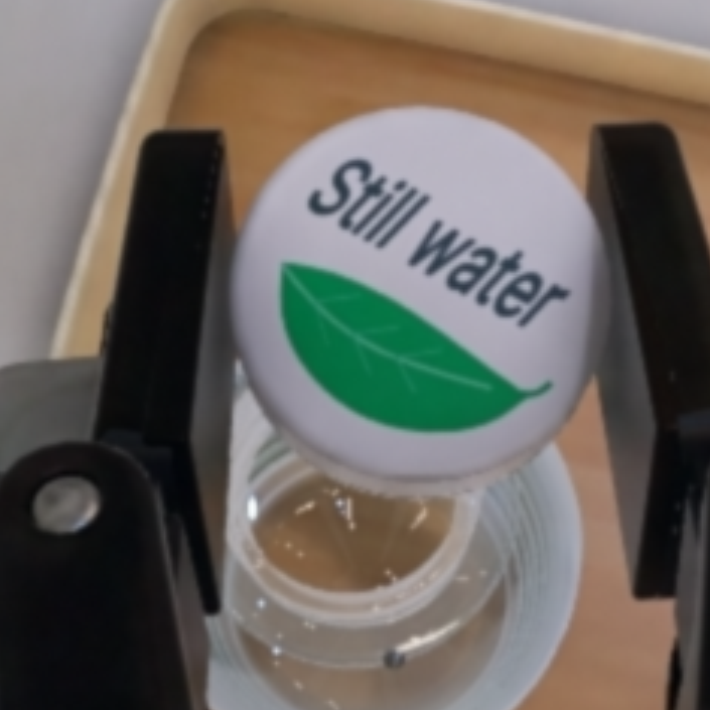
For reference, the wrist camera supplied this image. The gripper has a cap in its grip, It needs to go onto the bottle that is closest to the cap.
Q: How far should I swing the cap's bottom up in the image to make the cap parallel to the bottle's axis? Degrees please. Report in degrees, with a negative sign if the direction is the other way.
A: -4

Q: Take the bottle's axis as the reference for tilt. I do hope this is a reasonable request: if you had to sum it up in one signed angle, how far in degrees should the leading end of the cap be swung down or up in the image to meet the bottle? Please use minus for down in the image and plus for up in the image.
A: -4°

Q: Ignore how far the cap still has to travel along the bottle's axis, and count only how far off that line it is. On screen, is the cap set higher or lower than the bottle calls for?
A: higher

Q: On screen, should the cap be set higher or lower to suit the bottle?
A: lower
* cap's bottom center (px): (417, 320)
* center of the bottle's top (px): (346, 477)
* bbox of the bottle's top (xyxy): [209, 344, 483, 614]
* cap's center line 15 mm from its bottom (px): (420, 288)
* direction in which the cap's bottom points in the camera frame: [-0.07, 0.27, 0.96]

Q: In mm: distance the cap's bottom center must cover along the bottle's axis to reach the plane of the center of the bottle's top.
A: Hard to tell from nearly end-on: roughly 0 to 10 mm. A side view would help.
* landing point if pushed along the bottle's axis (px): (416, 335)
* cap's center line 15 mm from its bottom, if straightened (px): (421, 276)
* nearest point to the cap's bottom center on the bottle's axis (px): (344, 468)
